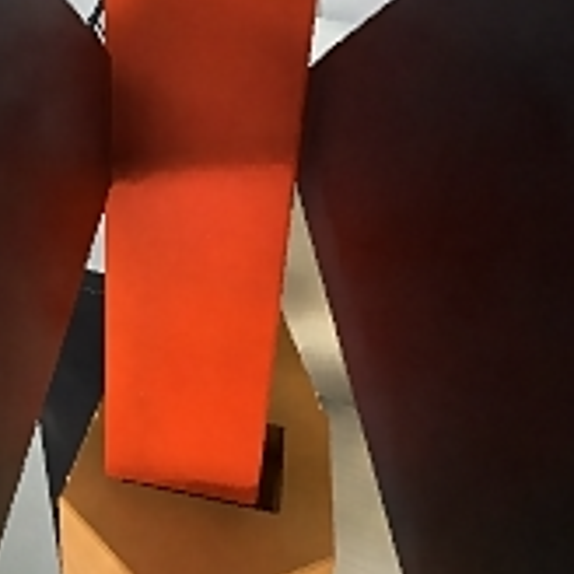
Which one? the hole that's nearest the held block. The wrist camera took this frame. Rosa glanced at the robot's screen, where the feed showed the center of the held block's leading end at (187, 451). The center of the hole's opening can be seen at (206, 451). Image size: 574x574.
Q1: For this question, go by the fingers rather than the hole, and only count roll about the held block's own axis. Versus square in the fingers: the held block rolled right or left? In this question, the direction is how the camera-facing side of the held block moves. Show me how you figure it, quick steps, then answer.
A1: Across its leading end, its midline runs from (117, 437) to (259, 465)
Square in the fingers, that would run from (114, 449) to (259, 453)
So it's rolled about 10° left
So: Left
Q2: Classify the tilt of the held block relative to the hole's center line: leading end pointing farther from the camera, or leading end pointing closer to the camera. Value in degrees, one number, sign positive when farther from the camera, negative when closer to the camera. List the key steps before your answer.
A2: If it were straight, the held block would be seen about 38° from end-on
It's seen about 39° from end-on
Its rear end leans 39 - 38 = 1° farther from the camera, so its leading end points closer to the camera
So: -1
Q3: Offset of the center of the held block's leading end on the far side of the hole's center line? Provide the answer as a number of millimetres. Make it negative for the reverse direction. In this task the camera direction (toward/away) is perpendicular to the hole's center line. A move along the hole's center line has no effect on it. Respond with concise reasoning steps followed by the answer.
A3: Leading end at (187, 451), hole at (206, 451)
Gap along the axis ≈ 0.6 mm
Pushed straight in, it lands at (187, 453)
Its miss has a component of 3.4 px closer to the camera
Scale that way ≈ 4.9 px/mm
Offset = 3.4 / 4.9 = 0.7 mm
So: -0.7
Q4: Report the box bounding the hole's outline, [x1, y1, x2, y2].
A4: [118, 399, 285, 514]
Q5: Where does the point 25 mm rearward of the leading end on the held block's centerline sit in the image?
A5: (194, 345)
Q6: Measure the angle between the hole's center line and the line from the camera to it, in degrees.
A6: 38
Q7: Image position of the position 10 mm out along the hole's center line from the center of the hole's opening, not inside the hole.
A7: (209, 412)
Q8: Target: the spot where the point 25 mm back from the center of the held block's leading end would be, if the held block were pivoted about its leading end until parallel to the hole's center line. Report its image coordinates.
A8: (194, 346)
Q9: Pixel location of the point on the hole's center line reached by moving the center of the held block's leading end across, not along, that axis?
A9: (206, 449)
